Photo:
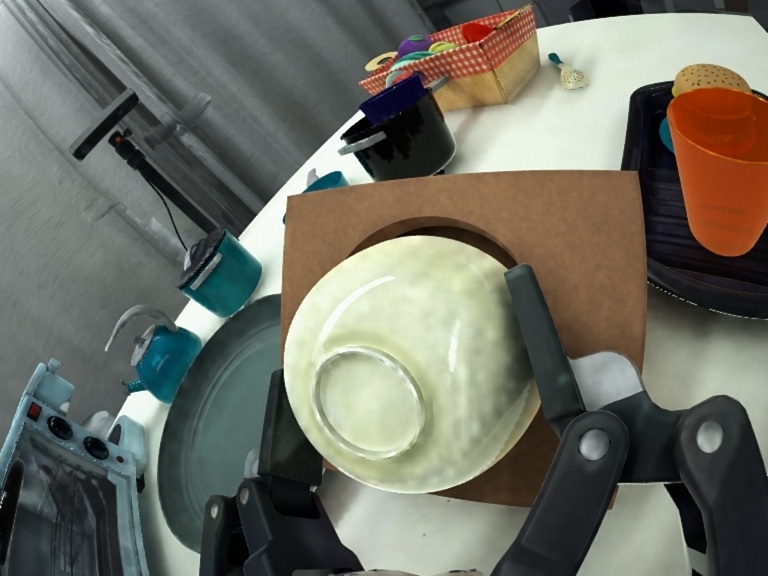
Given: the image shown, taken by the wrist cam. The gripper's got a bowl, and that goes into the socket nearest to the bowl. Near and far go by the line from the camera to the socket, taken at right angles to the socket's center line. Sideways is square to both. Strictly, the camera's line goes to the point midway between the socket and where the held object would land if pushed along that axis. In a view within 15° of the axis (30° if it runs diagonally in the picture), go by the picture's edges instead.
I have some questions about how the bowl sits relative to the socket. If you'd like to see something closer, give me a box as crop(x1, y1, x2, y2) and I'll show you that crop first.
crop(280, 156, 700, 576)
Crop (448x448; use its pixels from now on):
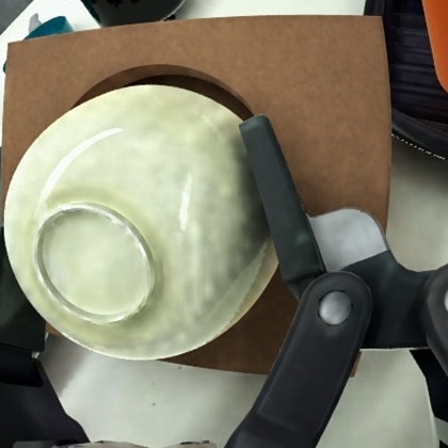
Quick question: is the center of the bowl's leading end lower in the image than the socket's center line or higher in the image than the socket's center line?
lower
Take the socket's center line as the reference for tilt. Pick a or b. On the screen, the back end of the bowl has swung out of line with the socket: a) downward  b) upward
a
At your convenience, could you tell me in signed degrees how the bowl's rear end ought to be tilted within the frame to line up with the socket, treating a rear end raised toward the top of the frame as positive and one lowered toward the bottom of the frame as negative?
+5°
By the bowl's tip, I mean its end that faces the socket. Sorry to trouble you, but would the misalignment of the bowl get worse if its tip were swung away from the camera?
No
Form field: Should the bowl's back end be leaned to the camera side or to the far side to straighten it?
The back end should be leaned 4° to the camera side.
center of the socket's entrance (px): (151, 182)
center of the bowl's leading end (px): (147, 219)
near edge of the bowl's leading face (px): (277, 168)
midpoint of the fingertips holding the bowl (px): (120, 172)
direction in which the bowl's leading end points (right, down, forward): [0.42, -0.08, 0.90]
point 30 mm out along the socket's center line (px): (118, 190)
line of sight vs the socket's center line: 18°
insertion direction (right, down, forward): [0.40, 0.04, 0.91]
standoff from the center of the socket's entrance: 15.1 mm
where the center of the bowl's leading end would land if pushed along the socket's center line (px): (161, 212)
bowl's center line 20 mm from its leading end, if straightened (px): (122, 232)
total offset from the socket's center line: 10.6 mm
